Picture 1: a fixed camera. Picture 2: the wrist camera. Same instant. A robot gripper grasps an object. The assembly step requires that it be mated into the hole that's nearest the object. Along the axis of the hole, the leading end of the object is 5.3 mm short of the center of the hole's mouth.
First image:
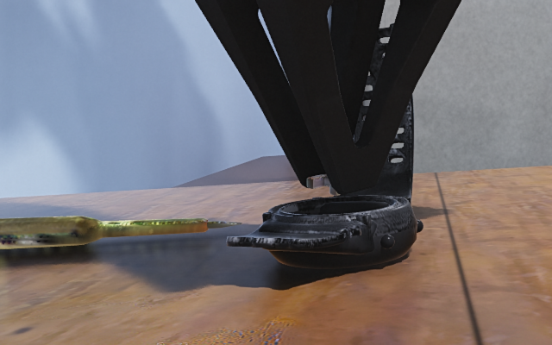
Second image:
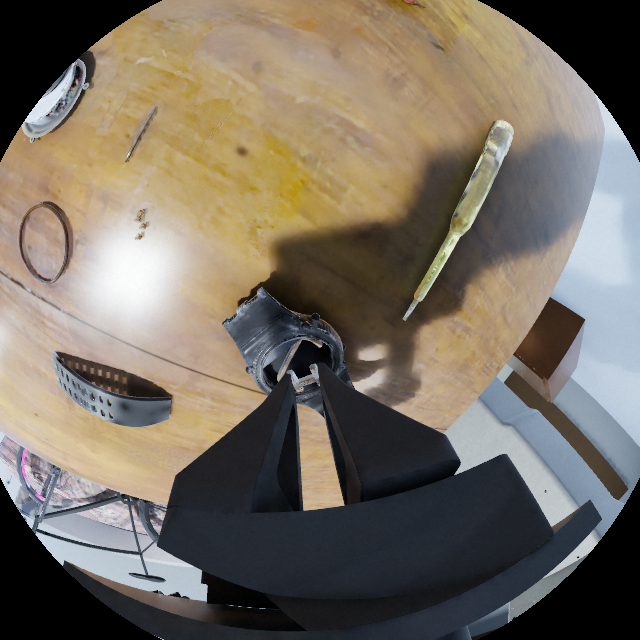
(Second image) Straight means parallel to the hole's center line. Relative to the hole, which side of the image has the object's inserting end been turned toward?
Right
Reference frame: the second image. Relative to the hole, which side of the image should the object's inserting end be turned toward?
Left
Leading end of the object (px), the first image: (334, 188)
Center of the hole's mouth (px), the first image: (338, 205)
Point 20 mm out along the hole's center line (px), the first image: (333, 143)
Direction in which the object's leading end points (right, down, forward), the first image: [0.01, 0.97, 0.24]
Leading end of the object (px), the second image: (306, 376)
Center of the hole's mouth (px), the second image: (300, 369)
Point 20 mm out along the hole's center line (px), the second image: (310, 399)
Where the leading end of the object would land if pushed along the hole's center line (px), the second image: (303, 368)
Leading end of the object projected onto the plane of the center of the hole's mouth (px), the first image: (335, 204)
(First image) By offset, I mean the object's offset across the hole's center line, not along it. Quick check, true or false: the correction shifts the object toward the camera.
True
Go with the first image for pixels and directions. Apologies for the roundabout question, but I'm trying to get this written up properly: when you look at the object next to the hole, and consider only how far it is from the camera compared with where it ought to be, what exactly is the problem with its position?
It's too far from the camera
